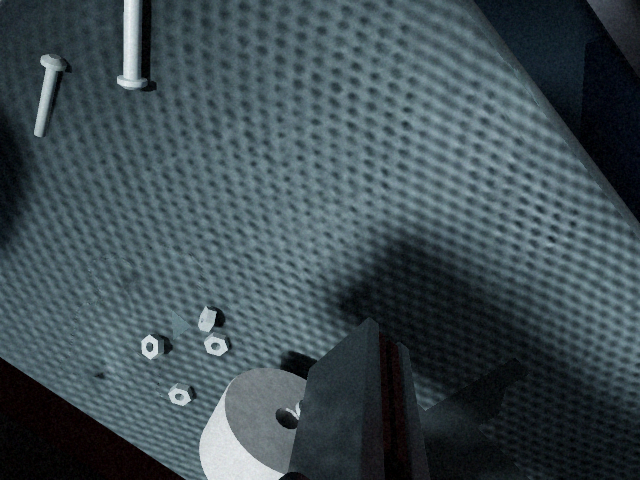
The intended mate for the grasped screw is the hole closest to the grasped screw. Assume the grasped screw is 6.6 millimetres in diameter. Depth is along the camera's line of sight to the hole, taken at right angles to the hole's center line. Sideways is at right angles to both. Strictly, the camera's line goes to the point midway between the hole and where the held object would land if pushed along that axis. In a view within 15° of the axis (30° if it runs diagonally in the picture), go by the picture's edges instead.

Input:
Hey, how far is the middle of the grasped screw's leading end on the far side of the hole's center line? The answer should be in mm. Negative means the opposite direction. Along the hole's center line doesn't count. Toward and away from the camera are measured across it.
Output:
-4.0
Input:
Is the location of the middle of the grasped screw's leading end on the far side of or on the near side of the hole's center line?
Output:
Near side
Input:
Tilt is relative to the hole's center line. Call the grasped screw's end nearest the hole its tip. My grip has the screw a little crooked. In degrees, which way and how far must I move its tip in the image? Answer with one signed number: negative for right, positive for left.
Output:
-15.7°
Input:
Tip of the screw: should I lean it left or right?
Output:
Right.
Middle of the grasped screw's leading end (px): (301, 414)
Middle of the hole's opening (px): (287, 418)
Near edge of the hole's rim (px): (282, 426)
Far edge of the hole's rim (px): (292, 410)
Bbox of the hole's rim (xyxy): [275, 407, 299, 429]
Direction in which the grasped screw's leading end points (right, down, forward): [-0.67, 0.63, 0.39]
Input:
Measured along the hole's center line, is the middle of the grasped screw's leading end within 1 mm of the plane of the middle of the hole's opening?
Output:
No
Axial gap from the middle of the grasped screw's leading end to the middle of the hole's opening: 7.6 mm
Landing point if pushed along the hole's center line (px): (290, 431)
